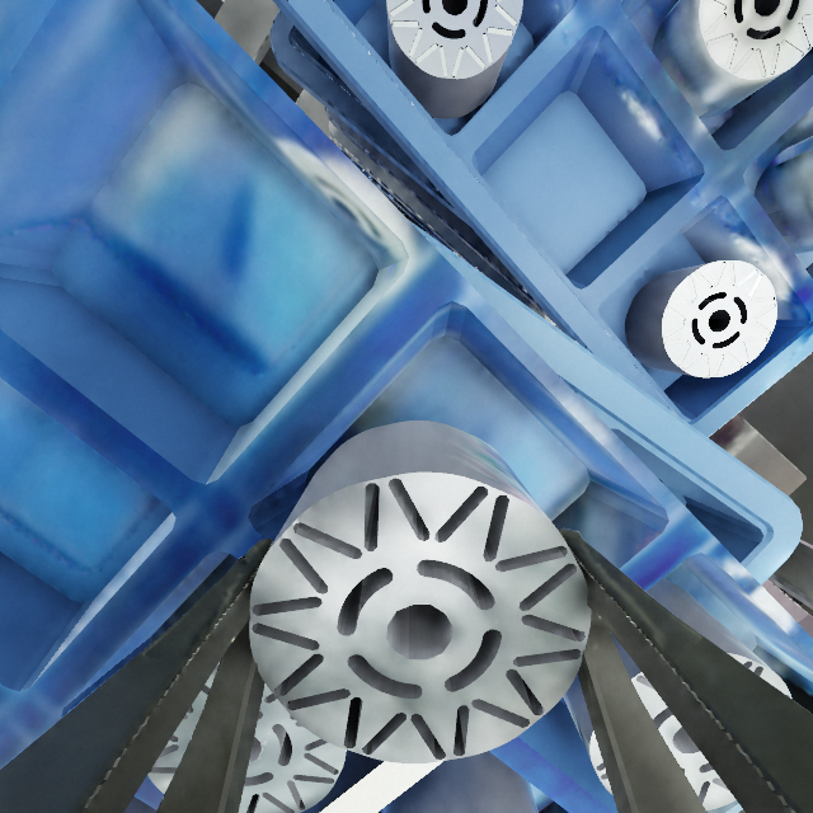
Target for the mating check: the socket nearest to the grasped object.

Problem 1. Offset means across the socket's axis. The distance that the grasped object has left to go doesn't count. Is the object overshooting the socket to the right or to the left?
left
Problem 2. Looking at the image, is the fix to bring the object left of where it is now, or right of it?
The fix is to bring it right.
